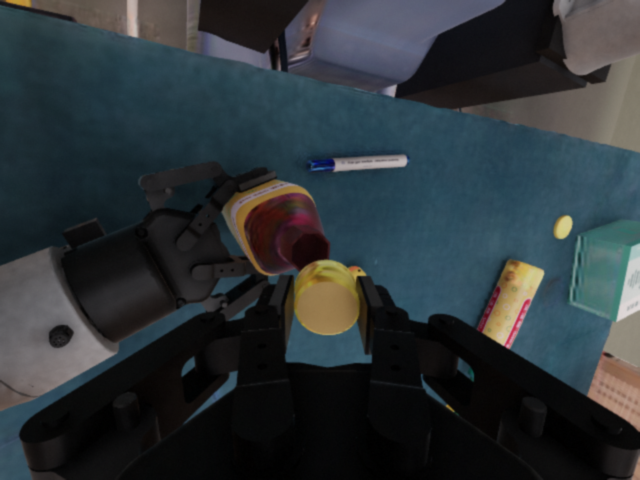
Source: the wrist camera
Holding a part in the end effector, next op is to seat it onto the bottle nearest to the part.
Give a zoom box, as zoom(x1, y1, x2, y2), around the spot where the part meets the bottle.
zoom(230, 210, 380, 360)
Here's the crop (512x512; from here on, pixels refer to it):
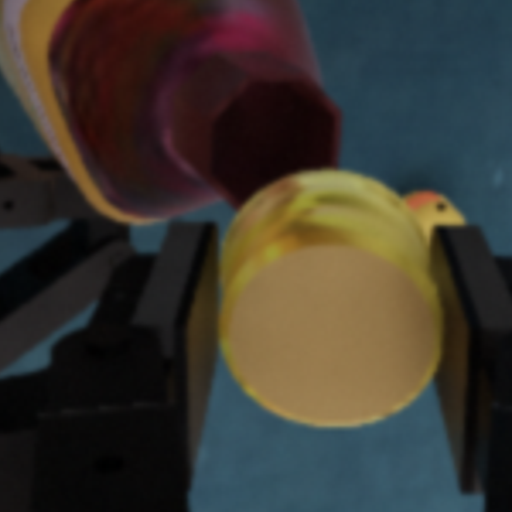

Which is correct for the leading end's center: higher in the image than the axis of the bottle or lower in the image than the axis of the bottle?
Lower

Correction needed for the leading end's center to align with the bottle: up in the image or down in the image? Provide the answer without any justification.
Up

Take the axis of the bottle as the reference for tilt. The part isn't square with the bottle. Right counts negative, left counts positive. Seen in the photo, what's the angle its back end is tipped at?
23°

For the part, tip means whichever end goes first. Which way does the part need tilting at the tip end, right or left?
Left

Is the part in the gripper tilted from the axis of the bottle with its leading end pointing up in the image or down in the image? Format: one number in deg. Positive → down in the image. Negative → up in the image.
-1

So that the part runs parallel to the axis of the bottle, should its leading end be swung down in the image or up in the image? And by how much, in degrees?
Down, 1°
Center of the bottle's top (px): (273, 144)
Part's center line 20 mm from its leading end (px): (328, 327)
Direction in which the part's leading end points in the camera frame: [0.00, -0.28, 0.96]
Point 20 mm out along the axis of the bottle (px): (320, 179)
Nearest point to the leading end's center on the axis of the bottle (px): (332, 188)
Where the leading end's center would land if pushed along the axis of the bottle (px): (269, 213)
